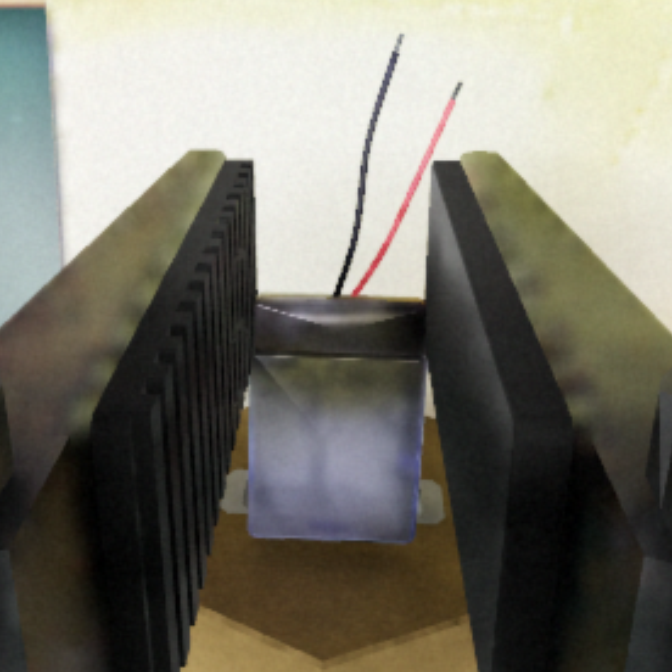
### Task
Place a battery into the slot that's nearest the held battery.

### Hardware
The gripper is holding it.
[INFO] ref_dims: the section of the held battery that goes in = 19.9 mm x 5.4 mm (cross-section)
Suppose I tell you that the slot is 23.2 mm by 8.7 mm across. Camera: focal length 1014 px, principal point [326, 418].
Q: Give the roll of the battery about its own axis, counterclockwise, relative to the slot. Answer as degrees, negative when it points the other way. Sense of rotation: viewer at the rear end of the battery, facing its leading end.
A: +1
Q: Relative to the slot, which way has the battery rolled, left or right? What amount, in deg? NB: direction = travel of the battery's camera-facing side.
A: Right, 1 degree
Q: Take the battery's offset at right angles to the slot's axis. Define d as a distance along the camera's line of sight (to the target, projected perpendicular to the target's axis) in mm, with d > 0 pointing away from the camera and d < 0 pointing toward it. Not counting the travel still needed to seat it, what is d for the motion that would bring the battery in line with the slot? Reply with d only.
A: 11.5
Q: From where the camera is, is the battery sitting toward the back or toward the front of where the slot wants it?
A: front
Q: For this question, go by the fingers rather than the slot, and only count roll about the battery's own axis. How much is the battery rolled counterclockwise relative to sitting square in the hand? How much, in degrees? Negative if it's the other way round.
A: 0
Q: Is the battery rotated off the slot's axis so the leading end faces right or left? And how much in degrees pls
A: Right, 1 degree
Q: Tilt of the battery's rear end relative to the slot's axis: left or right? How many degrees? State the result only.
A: Left, 1 degree
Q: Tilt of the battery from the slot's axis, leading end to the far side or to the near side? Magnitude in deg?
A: Near side, 9 degrees
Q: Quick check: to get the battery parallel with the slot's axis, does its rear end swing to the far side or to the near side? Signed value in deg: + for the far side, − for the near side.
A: -9
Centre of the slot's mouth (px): [332, 495]
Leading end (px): [331, 534]
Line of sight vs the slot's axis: 58 degrees
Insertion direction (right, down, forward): [-0.04, 0.88, 0.46]
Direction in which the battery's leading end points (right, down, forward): [-0.04, 0.94, 0.33]
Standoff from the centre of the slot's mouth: 1.7 mm
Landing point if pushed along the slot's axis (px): [330, 546]
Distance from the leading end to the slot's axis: 11.5 mm
